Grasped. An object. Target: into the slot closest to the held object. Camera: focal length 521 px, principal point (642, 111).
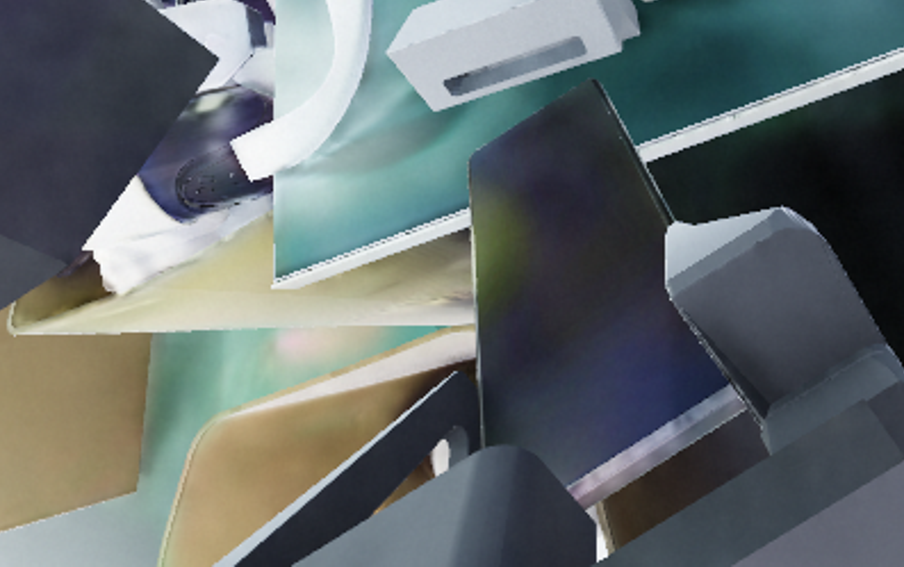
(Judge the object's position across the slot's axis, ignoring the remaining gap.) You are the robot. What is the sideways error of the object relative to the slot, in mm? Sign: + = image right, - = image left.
+15.4 mm
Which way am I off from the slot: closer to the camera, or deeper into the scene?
Deeper into the scene.
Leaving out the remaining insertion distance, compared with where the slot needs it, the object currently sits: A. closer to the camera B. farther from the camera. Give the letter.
B
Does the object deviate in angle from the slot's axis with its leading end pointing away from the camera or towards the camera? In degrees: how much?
away, 14°
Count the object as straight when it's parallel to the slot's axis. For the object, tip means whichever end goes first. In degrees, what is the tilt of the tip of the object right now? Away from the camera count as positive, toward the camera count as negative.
+14°
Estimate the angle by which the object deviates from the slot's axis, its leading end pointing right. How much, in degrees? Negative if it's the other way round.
-12
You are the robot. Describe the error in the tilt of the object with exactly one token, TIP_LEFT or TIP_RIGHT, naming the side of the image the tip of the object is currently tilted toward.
TIP_LEFT
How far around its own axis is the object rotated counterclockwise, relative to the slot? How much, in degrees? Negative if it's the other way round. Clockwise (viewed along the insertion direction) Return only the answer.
+6
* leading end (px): (535, 121)
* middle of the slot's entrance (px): (513, 67)
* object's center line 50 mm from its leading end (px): (552, 184)
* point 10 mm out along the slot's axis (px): (509, 80)
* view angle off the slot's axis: 37°
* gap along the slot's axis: 16.1 mm
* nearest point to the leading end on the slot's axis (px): (507, 88)
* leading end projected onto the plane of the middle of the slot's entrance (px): (539, 99)
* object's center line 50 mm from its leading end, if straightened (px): (518, 204)
